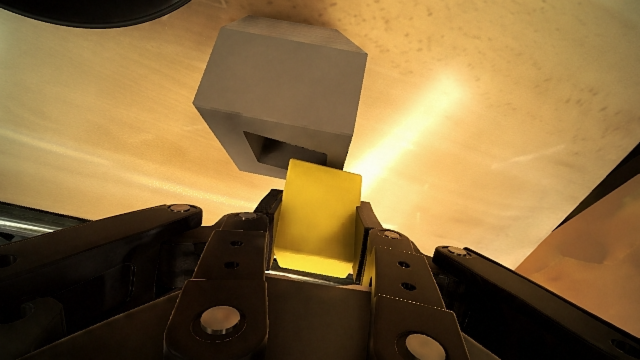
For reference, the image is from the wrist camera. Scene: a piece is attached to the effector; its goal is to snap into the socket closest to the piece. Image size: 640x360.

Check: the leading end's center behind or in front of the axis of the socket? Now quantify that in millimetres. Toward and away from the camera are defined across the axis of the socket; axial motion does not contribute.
9 mm behind
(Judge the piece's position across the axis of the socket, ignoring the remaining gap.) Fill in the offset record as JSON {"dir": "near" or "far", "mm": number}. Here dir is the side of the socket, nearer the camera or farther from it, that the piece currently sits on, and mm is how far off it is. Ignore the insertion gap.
{"dir": "far", "mm": 9}
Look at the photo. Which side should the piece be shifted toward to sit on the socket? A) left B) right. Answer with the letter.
A
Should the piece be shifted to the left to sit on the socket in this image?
Yes
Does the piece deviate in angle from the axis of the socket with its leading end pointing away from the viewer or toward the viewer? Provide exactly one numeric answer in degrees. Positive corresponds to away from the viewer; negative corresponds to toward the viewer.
+10
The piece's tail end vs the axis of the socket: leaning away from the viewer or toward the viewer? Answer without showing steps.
Toward
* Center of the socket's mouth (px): (289, 158)
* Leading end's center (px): (324, 182)
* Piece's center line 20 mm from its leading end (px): (319, 221)
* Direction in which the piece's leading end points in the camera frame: [0.13, -0.88, 0.45]
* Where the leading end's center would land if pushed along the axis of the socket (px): (326, 173)
